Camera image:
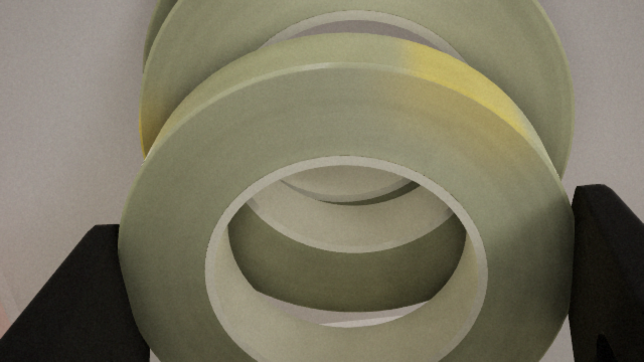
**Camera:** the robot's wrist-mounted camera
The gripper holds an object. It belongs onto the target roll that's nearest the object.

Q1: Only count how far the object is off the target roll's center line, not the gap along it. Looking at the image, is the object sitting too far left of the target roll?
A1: Yes
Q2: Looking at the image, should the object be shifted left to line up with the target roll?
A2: No
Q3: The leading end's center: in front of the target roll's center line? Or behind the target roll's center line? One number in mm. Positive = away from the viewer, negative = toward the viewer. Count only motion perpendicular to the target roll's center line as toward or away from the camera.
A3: 11.8
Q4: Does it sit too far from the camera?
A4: Yes.
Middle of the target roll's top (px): [354, 141]
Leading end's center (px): [346, 233]
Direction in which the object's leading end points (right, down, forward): [0.04, -0.47, 0.88]
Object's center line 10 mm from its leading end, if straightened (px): [346, 280]
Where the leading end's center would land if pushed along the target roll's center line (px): [346, 226]
